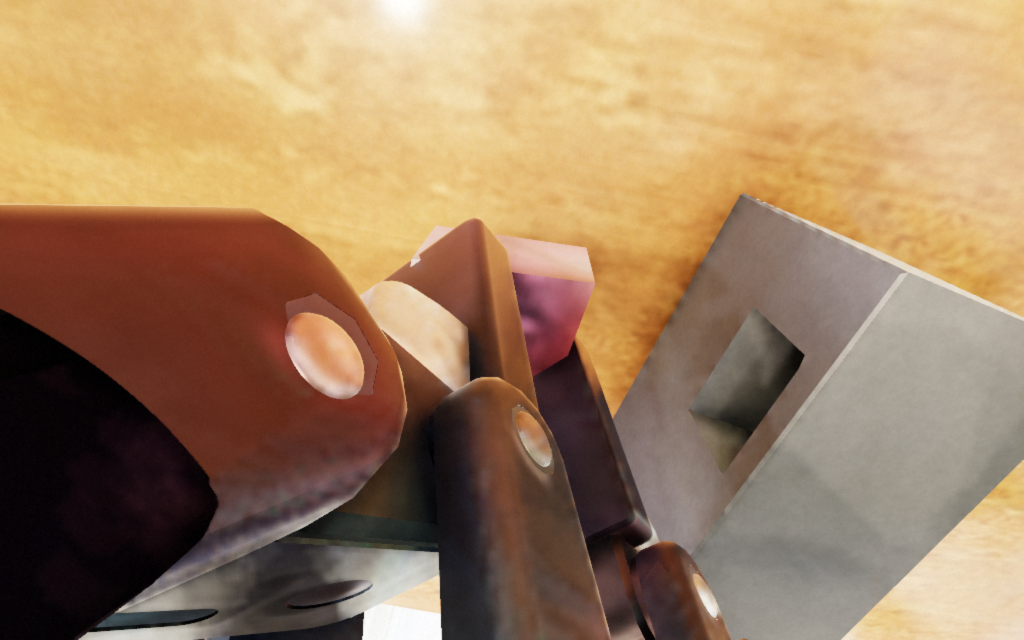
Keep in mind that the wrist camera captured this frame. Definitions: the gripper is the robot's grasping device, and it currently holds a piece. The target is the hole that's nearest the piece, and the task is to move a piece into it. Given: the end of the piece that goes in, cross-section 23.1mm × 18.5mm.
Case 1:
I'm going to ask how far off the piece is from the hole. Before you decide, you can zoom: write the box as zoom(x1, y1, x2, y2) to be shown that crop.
zoom(440, 160, 850, 570)
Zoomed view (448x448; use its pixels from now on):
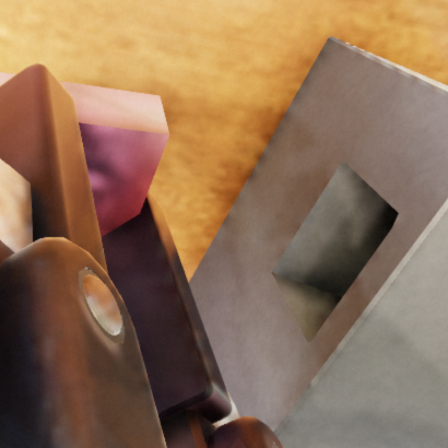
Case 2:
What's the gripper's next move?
Swing the piece's rear end 4° up in the image and 4° toward the camera, pivoting on its leading end. Move the piece 2 mm toward the camera. Then push it straight in.
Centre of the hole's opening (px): (326, 248)
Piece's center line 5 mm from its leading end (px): (109, 171)
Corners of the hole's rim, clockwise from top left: (342, 160), (401, 215), (308, 344), (271, 272)
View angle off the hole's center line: 58°
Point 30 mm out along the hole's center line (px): (156, 185)
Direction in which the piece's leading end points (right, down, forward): [0.96, 0.27, 0.07]
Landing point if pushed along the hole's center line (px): (318, 246)
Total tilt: 6°
